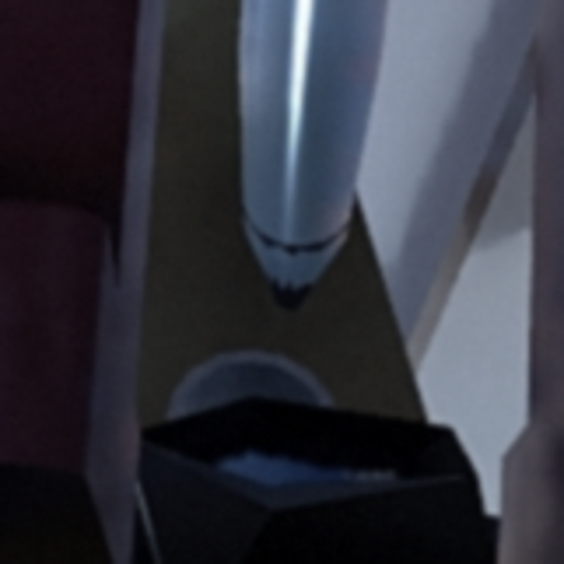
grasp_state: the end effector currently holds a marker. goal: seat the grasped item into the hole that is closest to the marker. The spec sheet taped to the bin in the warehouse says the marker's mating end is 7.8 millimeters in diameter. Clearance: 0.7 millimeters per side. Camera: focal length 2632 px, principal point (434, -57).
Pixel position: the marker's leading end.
(290, 297)

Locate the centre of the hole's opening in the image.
(253, 421)

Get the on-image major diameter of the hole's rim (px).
144

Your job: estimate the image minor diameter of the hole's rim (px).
119

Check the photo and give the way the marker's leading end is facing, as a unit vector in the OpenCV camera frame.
[-0.09, 0.68, 0.72]

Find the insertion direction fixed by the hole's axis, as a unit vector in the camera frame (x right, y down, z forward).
[-0.14, 0.69, 0.71]

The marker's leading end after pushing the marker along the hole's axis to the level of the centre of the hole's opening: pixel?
(285, 323)

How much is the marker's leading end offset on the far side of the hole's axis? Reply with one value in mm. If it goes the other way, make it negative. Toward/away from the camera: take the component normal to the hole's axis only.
8.2

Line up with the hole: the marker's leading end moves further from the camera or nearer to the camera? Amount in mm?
8.2 mm nearer

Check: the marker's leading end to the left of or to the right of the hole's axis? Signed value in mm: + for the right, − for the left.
1.0

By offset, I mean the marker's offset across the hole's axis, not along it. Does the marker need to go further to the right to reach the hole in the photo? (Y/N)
N

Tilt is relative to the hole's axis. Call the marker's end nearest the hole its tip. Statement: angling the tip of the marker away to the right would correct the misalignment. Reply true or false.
false
